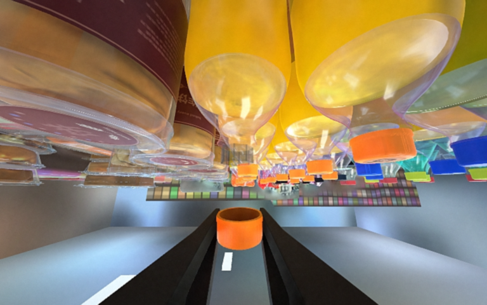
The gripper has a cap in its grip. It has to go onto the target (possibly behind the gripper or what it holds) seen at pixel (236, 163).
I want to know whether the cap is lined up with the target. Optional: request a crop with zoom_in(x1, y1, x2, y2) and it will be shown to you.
zoom_in(180, 140, 300, 260)
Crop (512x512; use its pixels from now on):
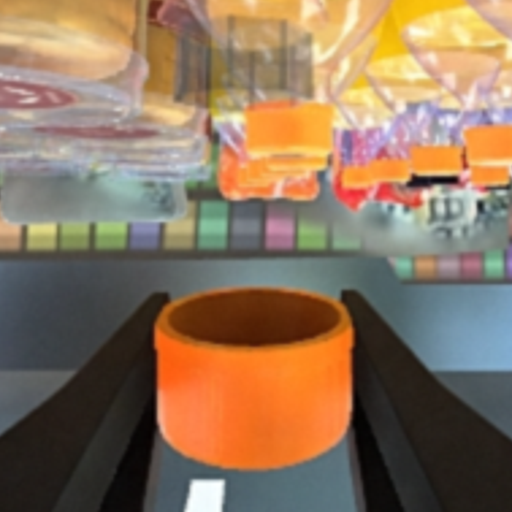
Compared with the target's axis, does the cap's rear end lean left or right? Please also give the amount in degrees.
right, 1 degree
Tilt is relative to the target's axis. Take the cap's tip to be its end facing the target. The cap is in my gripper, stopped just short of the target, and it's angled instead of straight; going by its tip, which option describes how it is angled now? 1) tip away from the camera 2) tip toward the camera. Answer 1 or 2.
2
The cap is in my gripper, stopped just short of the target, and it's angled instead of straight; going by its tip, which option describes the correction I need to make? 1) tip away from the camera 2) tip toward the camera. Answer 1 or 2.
1
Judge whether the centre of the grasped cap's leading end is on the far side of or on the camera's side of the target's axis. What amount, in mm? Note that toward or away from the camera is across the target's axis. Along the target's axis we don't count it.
Can't tell exactly from this view: probably between 10.0 mm to the camera's side and 3.0 mm to the far side. A closer look or another angle would help.
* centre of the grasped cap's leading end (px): [254, 314]
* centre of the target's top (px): [242, 100]
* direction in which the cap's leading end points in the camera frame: [0.00, -0.99, 0.11]
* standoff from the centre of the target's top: 35.8 mm
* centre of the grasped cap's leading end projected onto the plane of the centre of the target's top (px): [257, 93]
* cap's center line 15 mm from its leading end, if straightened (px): [253, 418]
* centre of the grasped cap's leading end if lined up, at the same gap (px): [238, 306]
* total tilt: 8 degrees
